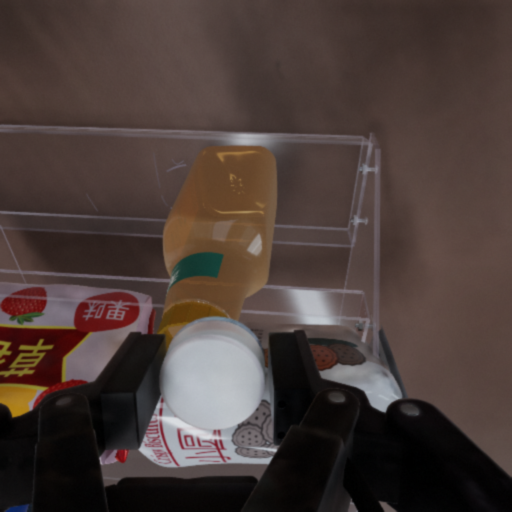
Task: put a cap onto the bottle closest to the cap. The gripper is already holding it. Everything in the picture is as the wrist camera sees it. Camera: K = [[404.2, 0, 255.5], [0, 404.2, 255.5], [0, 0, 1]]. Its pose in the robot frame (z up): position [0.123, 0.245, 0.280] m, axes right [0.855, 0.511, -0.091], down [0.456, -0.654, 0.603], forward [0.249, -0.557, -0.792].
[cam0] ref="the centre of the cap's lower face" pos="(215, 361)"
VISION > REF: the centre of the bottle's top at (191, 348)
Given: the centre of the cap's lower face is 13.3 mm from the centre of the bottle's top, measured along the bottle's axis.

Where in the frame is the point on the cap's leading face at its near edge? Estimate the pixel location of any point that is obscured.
(227, 317)
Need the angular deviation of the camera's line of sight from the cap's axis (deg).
28°
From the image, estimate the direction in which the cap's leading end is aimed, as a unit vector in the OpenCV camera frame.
[-0.02, -0.23, 0.97]
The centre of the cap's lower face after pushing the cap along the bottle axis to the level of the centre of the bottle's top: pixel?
(221, 336)
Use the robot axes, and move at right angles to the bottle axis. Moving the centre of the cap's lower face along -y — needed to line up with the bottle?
Yes
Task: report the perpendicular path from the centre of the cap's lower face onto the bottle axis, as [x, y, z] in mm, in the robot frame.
[-6.9, -14.9, 0.0]
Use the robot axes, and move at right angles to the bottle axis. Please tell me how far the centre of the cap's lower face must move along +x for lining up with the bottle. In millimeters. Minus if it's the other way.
-7
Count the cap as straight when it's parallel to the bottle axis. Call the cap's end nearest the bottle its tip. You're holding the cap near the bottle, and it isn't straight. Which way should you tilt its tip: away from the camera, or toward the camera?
toward
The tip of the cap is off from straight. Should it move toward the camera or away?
toward
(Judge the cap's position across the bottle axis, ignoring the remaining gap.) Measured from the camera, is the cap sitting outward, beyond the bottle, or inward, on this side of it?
Inward
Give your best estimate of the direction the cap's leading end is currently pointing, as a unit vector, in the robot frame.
[0.12, -0.40, -0.91]
